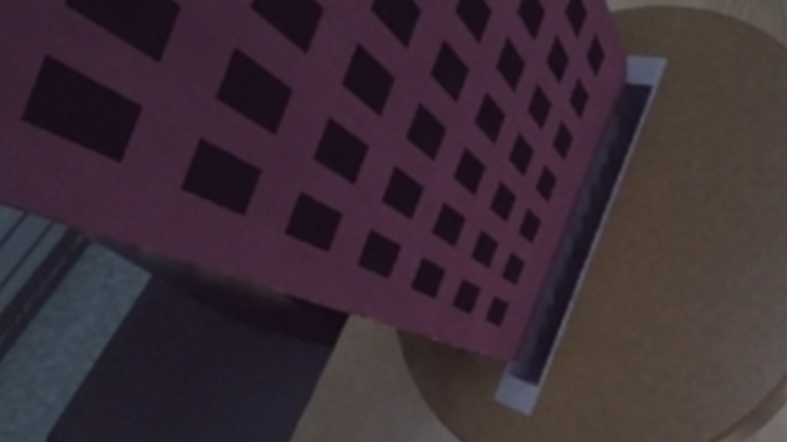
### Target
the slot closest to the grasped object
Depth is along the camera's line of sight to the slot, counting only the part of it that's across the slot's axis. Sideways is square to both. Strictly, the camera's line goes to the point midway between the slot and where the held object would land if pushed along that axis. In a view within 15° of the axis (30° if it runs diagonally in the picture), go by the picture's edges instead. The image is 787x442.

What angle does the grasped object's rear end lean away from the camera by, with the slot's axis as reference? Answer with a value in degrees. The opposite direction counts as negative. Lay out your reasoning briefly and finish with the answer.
If it were straight, the grasped object would be seen about 40° from end-on
It's seen about 39° from end-on
Its rear end leans 40 - 39 = 1° toward the camera, so its leading end points away from the camera
=> -1
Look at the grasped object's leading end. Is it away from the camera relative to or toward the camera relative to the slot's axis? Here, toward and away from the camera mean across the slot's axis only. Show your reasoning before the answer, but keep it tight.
Leading end at (565, 216), slot at (579, 232)
Gap along the axis ≈ 2.4 mm
Pushed straight in, it lands at (571, 223)
Its miss has a component of 12.0 px away from the camera
Scale that way ≈ 4.54 px/mm
Offset = 12.0 / 4.54 = 2.6 mm
=> away
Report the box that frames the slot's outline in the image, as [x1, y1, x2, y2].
[506, 82, 654, 387]
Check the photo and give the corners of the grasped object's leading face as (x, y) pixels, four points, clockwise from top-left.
(609, 73), (630, 75), (519, 362), (501, 354)
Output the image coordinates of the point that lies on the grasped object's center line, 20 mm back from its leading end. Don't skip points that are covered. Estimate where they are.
(498, 142)
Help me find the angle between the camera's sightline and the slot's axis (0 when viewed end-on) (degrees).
37°
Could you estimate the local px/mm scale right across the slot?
5.6
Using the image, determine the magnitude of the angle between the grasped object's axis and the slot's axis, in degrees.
1°
